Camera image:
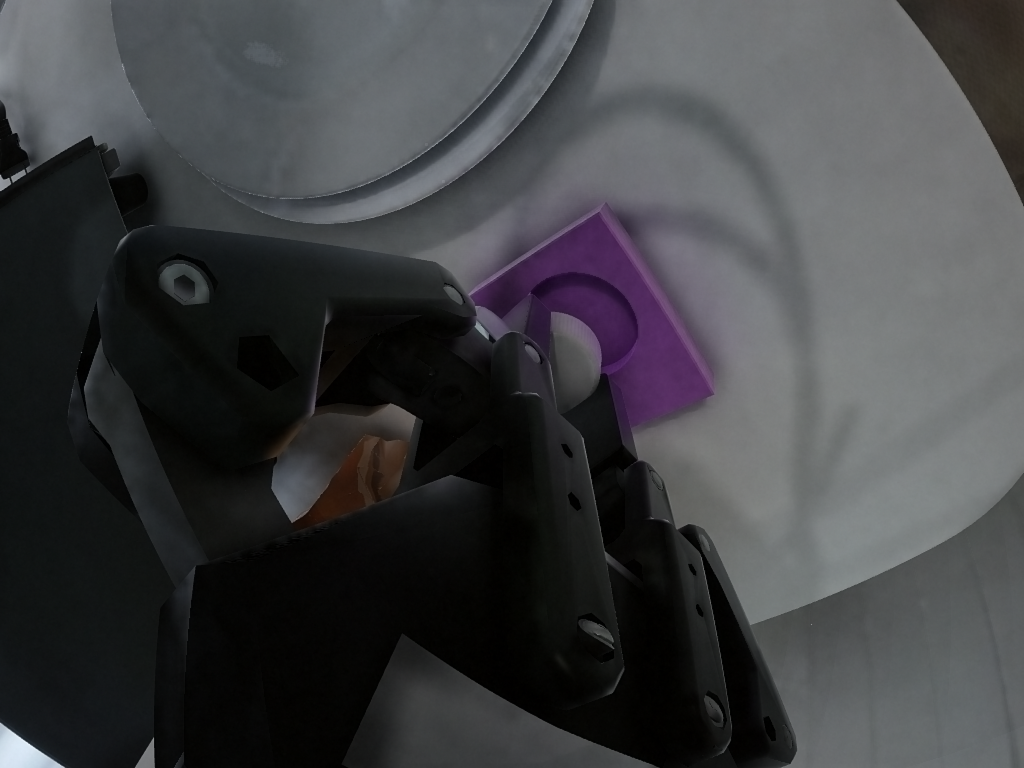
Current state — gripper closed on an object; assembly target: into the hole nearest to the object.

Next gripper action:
Tilt the object's rear end 11 degrees left and 5 degrees farther from the camera, pivoting on its leading end. Move the object 3 mm right and 9 mm closer to the camera. Then slide it straight in.

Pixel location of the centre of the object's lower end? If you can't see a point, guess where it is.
(550, 356)

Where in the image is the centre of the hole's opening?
(578, 328)

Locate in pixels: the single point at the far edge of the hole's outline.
(556, 372)

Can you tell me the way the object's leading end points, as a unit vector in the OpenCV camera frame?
[0.11, -0.56, 0.82]

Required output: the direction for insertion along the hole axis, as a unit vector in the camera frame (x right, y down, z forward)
[0.32, -0.55, 0.77]

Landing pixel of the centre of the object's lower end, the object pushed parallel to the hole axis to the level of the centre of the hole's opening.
(555, 348)
